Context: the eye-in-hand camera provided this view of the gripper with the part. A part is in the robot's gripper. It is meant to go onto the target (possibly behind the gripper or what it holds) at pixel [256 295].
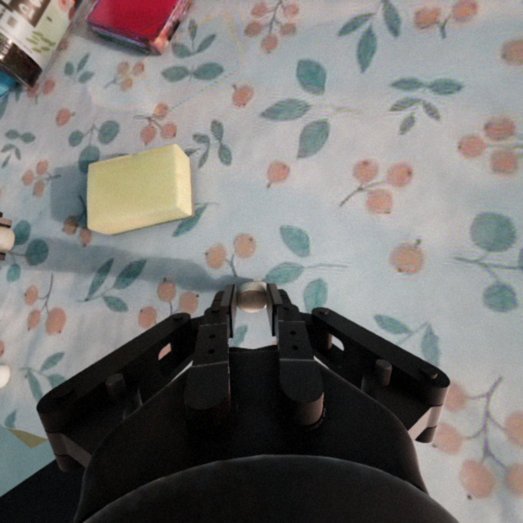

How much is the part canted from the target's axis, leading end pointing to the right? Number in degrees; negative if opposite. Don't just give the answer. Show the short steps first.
Leading end at (251, 293)
10 mm back along its center line: (251, 301)
If it were straight, that would be at (248, 293)
The difference has a component of 2.6 px to the right
At about 1.28 px/mm, that's 2.6 / 1.28 = 2.0 mm
Its back end leans asin(2.0 / 10) = 12° that way, so its leading end points to the left
So: -12
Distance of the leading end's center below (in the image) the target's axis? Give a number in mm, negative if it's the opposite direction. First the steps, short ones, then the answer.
Leading end at (251, 293), target at (256, 295)
Gap along the axis ≈ 10.3 mm
Pushed straight on, it lands at (254, 293)
Its miss has a component of 2.1 px toward the top of the picture
Scale that way ≈ 1.19 px/mm
Offset = 2.1 / 1.19 = 1.8 mm
So: -1.8
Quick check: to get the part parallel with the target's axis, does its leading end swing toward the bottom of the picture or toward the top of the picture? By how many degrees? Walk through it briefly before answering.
Leading end at (251, 293)
10 mm back along its center line: (251, 301)
If it were straight, that would be at (248, 293)
The difference has a component of 8.4 px toward the bottom of the picture
At about 1.34 px/mm, that's 8.4 / 1.34 = 6.3 mm
Its back end leans asin(6.3 / 10) = 39° that way, so its leading end points toward the top of the picture
So: Down, 39°
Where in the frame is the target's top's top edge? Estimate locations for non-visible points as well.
(256, 281)
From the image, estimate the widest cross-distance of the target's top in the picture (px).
29 px
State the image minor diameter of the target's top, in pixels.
27 px
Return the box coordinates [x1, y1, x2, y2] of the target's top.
[242, 281, 270, 309]
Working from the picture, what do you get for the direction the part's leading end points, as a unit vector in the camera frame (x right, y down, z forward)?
[-0.06, -0.52, 0.85]
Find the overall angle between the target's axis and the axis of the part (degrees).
41°
